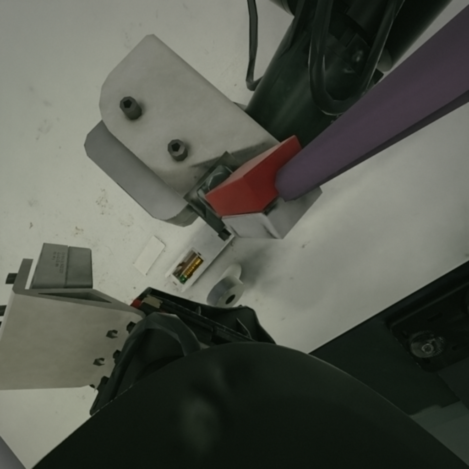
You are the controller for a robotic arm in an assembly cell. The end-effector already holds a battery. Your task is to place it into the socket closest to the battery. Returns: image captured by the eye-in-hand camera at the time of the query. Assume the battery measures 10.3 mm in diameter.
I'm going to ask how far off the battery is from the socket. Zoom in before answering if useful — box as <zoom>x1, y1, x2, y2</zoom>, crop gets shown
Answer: <zoom>180, 250, 280, 350</zoom>
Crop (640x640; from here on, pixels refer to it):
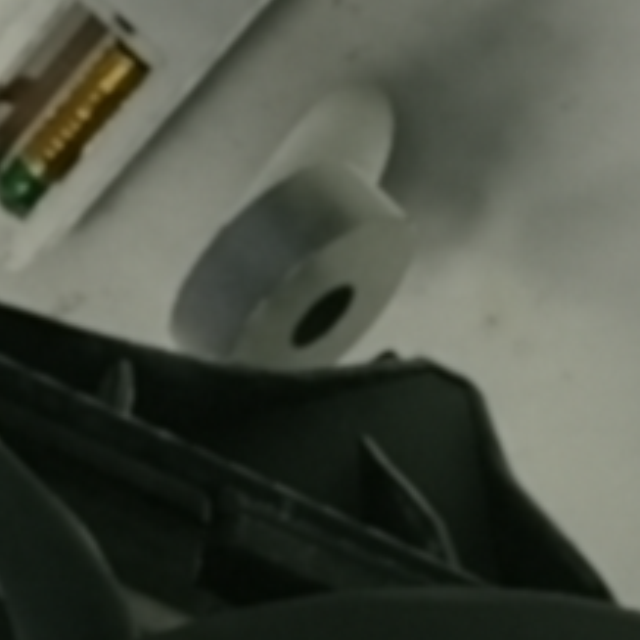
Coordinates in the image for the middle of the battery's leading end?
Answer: (368, 364)
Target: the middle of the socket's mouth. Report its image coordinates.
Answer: (323, 316)
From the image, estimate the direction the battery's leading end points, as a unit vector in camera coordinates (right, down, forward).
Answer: [-0.66, -0.52, 0.54]
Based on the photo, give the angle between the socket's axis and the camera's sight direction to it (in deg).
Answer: 69
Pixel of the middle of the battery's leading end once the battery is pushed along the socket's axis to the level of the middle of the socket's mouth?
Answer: (337, 329)
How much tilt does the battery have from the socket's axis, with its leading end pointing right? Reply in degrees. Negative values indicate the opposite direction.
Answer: -1
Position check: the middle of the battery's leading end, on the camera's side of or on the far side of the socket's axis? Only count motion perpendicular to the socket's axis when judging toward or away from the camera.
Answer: far side
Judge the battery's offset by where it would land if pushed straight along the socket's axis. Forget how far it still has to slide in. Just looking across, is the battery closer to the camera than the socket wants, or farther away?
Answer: farther away
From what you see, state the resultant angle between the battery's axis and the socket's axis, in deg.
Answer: 1
